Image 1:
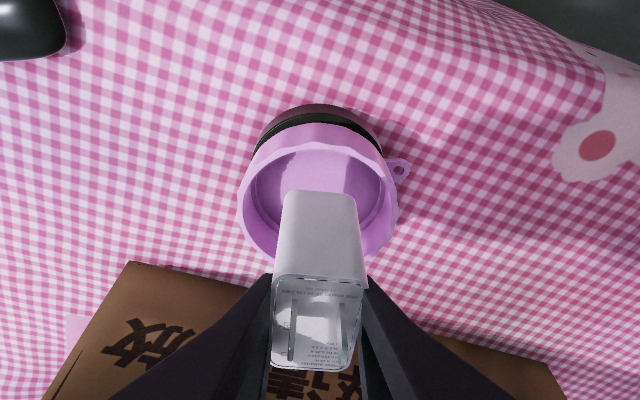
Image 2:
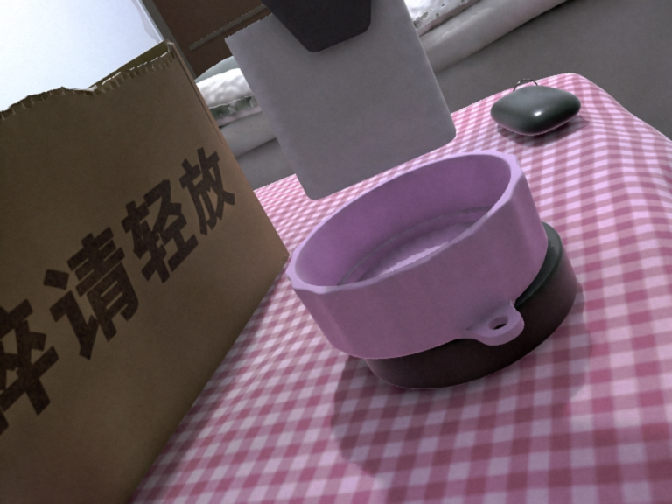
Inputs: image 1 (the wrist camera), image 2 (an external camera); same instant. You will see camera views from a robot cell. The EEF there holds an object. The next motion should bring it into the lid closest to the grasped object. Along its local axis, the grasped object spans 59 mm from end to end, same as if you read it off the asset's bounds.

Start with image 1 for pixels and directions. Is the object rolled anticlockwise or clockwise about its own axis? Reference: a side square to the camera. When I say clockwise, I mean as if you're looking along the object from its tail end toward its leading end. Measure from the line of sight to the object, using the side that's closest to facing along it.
Clockwise

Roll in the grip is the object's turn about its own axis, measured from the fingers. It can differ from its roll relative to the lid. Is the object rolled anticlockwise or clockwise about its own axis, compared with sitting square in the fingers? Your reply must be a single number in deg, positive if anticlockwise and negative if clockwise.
-5.6

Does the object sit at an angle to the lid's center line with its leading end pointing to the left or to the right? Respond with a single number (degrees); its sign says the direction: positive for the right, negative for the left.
-0.4

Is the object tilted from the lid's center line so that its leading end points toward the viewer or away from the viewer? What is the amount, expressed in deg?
Away, 1.2 degrees

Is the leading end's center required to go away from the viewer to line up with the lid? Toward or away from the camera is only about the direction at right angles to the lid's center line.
Yes

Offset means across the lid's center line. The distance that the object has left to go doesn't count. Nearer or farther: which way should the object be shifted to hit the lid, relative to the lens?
Farther
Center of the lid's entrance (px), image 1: (317, 216)
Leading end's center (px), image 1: (315, 234)
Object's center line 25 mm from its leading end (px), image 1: (314, 281)
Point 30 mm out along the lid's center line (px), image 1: (316, 265)
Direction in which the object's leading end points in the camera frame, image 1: [0.00, -0.54, 0.84]
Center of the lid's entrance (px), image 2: (397, 215)
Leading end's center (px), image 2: (382, 159)
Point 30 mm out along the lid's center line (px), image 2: (347, 115)
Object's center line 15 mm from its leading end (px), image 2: (357, 106)
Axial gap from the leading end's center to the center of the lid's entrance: 1.58 cm
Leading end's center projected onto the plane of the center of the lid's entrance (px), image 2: (407, 210)
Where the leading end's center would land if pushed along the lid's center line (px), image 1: (316, 210)

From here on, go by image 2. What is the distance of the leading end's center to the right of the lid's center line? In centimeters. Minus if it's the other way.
+0.30
